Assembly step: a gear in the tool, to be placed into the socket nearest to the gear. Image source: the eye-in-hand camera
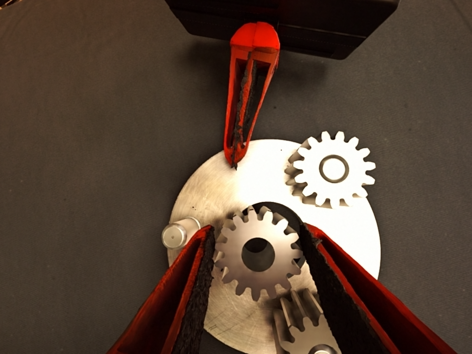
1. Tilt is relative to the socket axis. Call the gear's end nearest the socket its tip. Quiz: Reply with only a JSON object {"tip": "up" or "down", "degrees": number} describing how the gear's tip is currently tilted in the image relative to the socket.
{"tip": "up", "degrees": 2.3}
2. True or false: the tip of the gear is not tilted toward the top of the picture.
False
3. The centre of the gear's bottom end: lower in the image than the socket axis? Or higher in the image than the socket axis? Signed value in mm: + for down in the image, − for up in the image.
-2.3
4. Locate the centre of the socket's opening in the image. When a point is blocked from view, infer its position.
[268, 240]
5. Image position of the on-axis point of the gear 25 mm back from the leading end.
[258, 254]
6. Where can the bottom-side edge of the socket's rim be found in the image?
[269, 282]
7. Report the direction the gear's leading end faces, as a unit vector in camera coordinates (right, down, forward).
[0.05, 0.08, 1.00]
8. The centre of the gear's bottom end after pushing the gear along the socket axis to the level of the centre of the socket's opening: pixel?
[254, 237]
